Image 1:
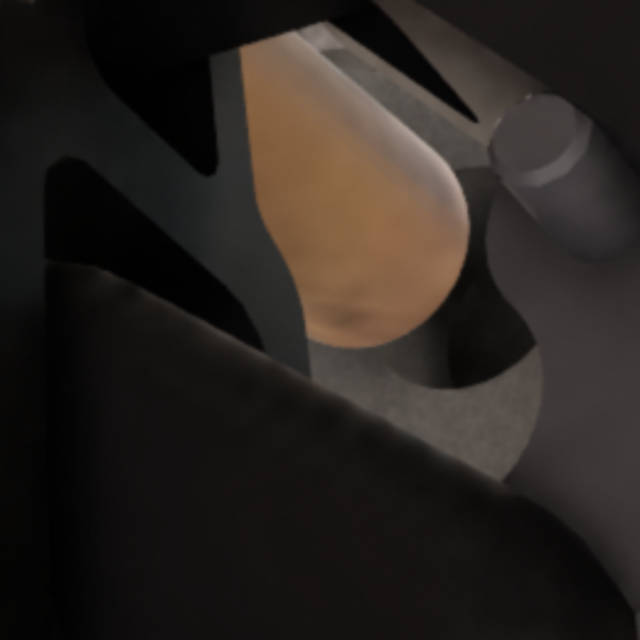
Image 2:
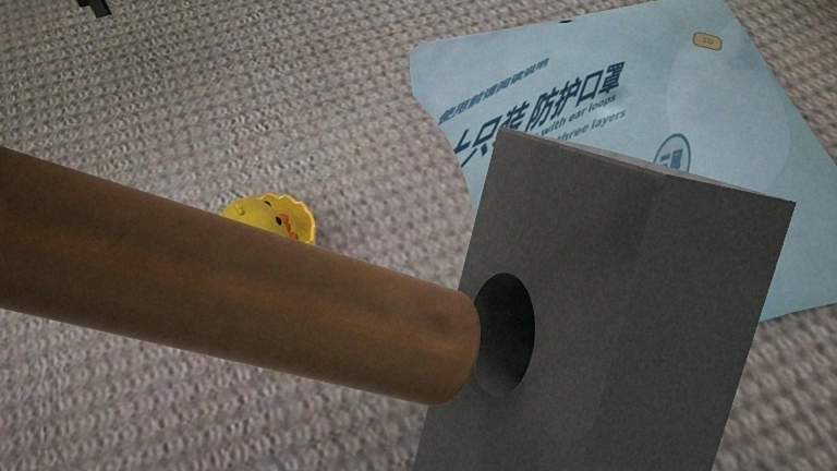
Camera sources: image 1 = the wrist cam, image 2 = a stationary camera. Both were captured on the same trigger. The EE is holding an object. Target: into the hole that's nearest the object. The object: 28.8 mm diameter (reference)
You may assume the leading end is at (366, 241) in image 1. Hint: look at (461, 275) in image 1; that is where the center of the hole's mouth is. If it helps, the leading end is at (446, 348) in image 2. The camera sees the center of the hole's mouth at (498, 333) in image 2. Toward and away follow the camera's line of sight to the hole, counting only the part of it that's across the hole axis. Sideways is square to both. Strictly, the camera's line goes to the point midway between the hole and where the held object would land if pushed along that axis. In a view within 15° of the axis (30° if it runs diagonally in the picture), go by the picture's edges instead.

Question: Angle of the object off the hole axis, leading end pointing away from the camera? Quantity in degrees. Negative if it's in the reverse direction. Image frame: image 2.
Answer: 5
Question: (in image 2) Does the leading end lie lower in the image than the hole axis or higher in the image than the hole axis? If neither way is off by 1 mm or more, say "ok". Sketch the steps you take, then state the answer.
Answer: Leading end at (446, 348), hole at (498, 333)
Gap along the axis ≈ 15.6 mm
Pushed straight in, it lands at (499, 352)
Its miss has a component of 19.2 px down in the image
Scale that way ≈ 3.96 px/mm
Offset = 19.2 / 3.96 = 4.8 mm
Final answer: Lower
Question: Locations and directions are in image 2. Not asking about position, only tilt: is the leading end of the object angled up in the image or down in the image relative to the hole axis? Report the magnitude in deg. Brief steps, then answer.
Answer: Leading end at (446, 348)
50 mm back along its center line: (261, 298)
If it were straight, that would be at (247, 333)
The difference has a component of 35.5 px up in the image
At about 4.65 px/mm, that's 35.5 / 4.65 = 7.6 mm
Its tail end leans asin(7.6 / 50) = 9° that way, so its leading end points down in the image
Final answer: 9 deg down
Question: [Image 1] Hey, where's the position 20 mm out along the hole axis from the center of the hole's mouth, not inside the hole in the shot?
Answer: (381, 217)
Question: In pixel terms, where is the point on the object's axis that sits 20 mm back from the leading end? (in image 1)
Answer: (299, 192)
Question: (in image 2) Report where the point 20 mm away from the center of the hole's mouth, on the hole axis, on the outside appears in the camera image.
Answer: (430, 327)
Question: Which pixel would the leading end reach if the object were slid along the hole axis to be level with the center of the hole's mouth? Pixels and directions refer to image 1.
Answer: (428, 284)
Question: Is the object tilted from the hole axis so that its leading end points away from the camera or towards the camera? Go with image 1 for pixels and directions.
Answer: Away
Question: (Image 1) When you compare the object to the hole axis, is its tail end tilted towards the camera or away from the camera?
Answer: Towards
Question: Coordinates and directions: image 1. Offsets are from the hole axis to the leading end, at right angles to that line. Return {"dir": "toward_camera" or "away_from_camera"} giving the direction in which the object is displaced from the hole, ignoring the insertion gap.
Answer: {"dir": "away_from_camera"}
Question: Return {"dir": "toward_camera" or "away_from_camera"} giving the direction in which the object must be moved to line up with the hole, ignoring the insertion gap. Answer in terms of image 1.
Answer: {"dir": "toward_camera"}
